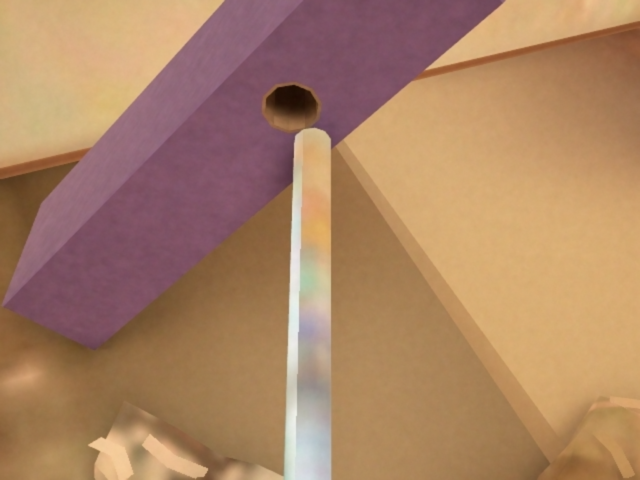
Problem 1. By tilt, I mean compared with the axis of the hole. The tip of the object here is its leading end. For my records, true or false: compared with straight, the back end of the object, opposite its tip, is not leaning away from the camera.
False
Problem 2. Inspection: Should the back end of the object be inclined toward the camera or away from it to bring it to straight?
The back end should be inclined 8° toward the camera.
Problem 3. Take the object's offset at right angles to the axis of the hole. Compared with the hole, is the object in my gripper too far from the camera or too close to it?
It's too far from the camera.
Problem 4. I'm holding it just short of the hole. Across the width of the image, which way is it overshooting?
To the right.
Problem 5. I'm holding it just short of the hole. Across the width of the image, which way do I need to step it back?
To the left.
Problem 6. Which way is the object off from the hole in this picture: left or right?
right
